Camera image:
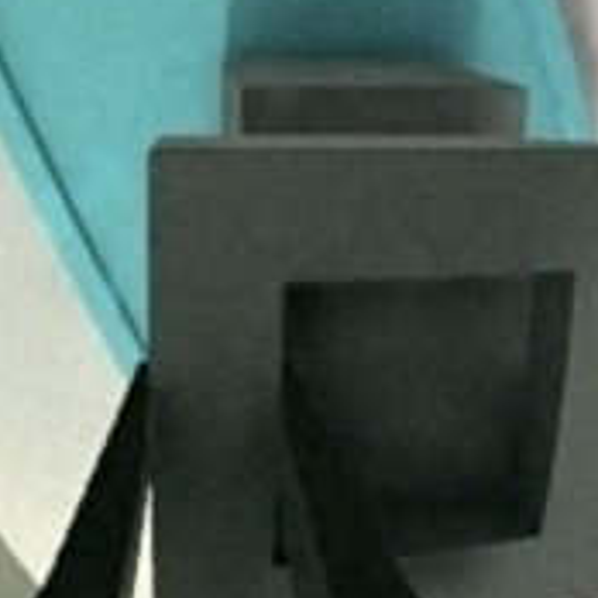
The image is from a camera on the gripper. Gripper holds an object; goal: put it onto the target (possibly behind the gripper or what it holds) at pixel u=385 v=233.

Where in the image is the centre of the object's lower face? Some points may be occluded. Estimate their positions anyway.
[330, 308]

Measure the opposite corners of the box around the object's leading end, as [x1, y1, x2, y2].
[157, 135, 495, 467]

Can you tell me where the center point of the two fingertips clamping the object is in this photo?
[212, 377]

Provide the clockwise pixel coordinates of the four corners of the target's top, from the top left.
[239, 86], [531, 86], [501, 353], [236, 371]

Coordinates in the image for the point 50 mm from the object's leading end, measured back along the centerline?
[381, 368]

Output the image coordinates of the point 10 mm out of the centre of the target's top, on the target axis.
[395, 244]

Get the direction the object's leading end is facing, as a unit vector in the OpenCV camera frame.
[-0.02, -0.03, 1.00]

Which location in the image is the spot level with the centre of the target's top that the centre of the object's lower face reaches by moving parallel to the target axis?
[308, 261]

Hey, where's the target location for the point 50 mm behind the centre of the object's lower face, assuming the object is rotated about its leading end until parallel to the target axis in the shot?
[378, 408]

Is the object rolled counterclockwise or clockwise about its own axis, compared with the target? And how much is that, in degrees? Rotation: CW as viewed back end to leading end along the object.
Clockwise, 1°

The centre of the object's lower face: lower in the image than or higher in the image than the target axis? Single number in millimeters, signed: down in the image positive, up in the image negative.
8

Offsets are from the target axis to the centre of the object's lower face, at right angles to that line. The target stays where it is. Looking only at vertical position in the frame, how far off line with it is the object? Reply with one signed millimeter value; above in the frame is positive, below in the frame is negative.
-8 mm

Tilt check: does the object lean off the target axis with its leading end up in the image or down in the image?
Down

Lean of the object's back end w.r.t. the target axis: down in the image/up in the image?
Up
